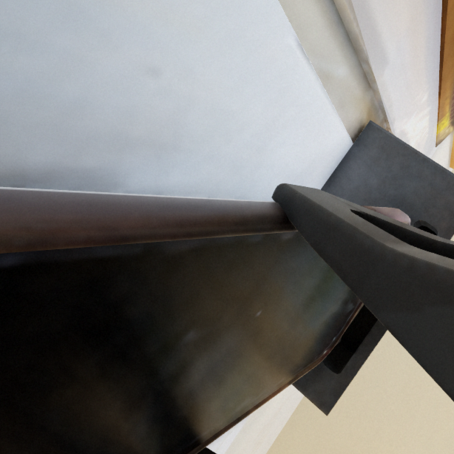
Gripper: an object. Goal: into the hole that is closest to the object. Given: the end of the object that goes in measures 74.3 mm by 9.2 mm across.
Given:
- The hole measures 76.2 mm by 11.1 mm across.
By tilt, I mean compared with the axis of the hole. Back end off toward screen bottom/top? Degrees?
Toward screen bottom, 6°
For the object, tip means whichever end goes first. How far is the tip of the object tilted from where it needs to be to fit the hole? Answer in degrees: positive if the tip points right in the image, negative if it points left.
+13°
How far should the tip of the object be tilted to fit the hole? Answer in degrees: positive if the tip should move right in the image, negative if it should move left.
-13°
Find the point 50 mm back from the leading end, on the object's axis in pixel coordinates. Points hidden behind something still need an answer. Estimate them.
(294, 315)
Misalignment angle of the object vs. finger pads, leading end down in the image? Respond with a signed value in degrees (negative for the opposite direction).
0
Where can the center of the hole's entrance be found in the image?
(379, 295)
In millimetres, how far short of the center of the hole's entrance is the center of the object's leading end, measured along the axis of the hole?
Can't tell exactly from nearly end-on: probably 0 to 9 mm. A side view would settle it.
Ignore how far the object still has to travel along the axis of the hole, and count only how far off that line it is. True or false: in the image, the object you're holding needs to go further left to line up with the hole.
False
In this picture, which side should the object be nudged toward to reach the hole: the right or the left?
It should be nudged toward the right.
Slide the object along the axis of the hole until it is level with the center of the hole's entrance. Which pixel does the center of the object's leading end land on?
(366, 283)
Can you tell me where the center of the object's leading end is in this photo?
(363, 284)
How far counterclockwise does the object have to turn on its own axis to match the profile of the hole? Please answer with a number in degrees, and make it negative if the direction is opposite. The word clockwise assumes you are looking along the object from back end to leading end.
0
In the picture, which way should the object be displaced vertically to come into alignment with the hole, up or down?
Down
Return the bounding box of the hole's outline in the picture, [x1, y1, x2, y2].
[324, 219, 434, 373]
